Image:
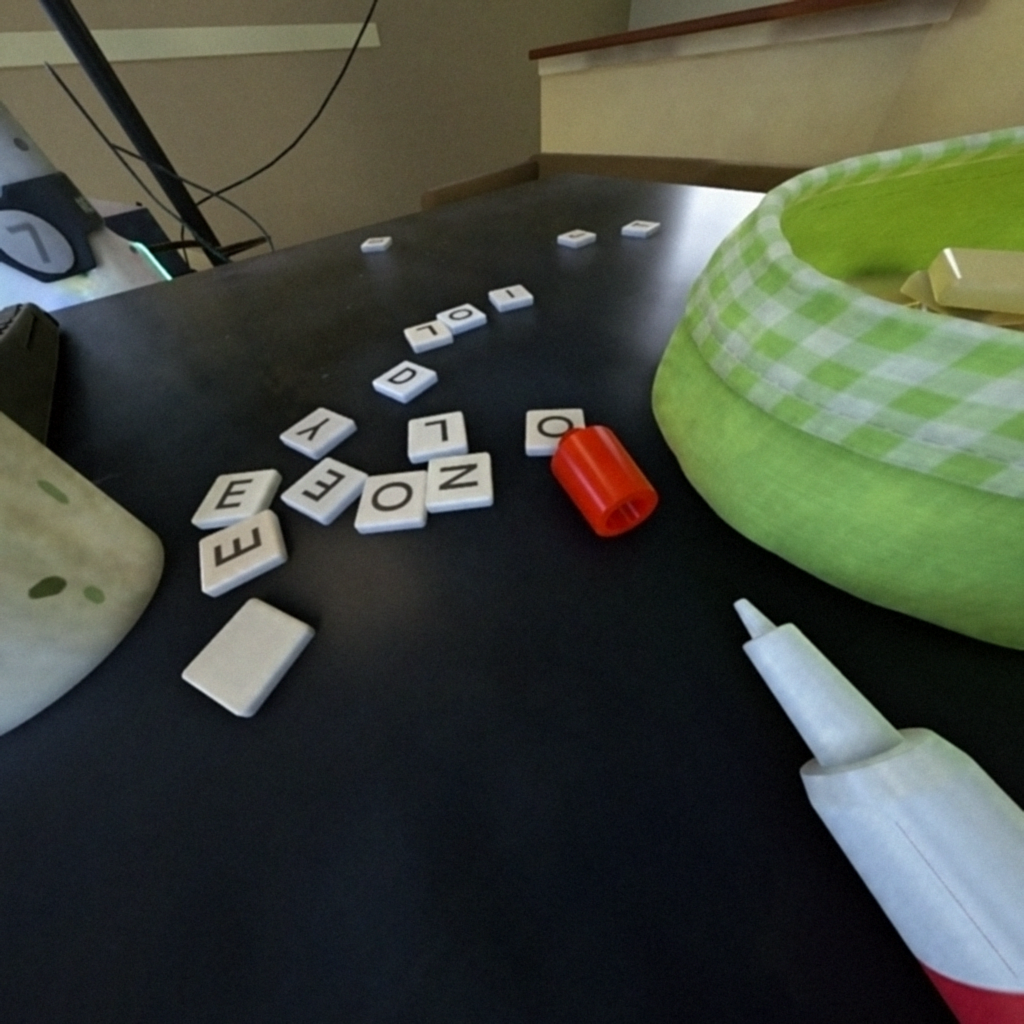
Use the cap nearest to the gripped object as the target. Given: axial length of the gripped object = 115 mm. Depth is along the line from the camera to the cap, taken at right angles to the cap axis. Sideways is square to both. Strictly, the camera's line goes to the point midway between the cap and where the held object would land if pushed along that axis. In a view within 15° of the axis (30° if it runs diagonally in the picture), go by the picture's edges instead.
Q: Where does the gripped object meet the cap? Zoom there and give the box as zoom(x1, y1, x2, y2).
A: zoom(520, 360, 1020, 860)
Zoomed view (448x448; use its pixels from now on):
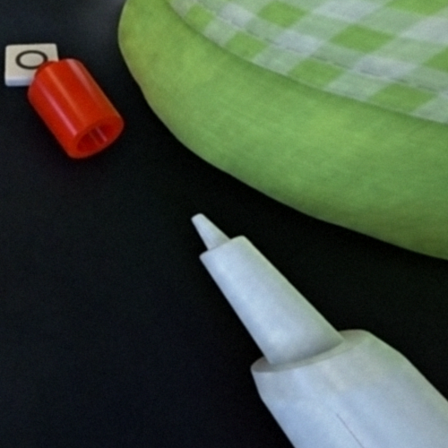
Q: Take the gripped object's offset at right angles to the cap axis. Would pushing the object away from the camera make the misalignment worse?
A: No
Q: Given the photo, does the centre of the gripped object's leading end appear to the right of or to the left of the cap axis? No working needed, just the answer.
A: right
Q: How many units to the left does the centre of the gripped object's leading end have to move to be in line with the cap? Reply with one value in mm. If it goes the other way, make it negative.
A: 6.7
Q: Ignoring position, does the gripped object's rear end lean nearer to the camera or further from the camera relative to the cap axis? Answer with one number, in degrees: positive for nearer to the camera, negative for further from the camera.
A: 1
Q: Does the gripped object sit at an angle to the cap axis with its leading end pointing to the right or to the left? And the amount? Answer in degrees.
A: 1° right
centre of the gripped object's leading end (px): (195, 215)
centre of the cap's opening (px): (95, 138)
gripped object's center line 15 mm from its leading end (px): (263, 298)
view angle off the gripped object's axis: 81°
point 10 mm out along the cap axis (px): (118, 169)
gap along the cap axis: 26.7 mm
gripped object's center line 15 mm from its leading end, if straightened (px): (264, 298)
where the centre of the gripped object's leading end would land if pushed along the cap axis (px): (115, 118)
